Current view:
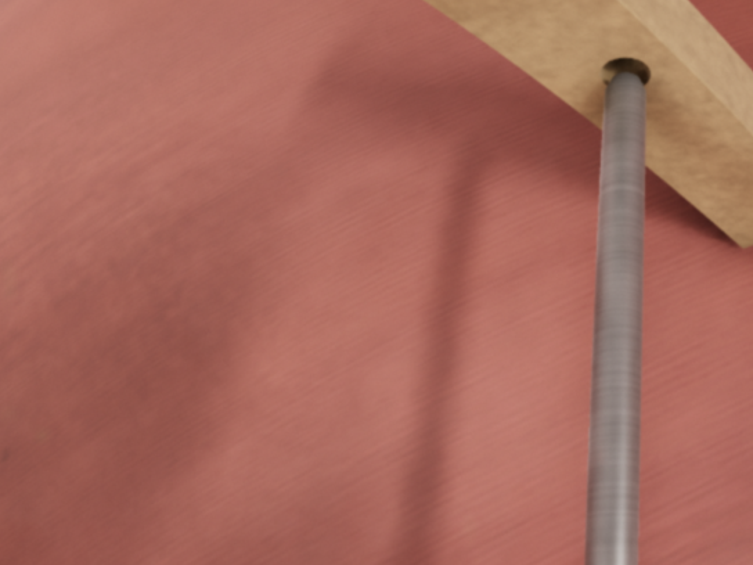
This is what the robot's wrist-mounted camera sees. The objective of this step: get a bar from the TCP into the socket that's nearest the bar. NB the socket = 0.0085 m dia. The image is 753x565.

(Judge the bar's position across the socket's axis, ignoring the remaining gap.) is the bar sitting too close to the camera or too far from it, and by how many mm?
too far from the camera, 1.7 mm
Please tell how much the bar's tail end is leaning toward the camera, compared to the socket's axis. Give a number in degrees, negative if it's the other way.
1.0
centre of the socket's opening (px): [625, 74]
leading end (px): [625, 81]
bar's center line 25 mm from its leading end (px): [622, 193]
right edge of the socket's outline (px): [650, 74]
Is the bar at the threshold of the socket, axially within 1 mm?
yes
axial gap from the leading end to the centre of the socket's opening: 0.1 mm
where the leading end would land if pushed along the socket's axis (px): [625, 81]
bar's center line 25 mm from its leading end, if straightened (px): [625, 195]
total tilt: 1.6°
